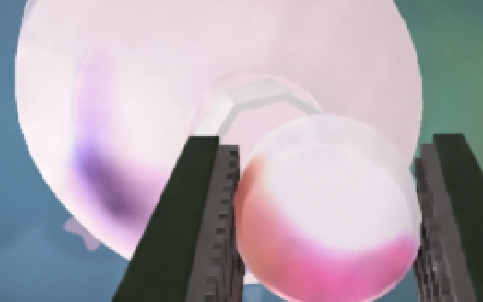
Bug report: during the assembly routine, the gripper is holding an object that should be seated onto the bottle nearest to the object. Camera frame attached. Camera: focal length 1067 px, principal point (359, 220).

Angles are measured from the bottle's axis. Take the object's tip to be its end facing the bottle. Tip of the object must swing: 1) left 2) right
1
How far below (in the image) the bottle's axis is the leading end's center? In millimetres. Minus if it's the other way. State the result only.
4.3
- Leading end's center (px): (327, 197)
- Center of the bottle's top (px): (274, 160)
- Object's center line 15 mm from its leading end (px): (328, 226)
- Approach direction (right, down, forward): [-0.27, -0.30, 0.91]
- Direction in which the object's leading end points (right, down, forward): [-0.03, -0.30, 0.95]
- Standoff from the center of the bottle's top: 8.4 mm
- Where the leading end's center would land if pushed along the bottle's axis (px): (315, 182)
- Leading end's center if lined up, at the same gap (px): (285, 174)
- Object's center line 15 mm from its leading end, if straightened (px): (353, 226)
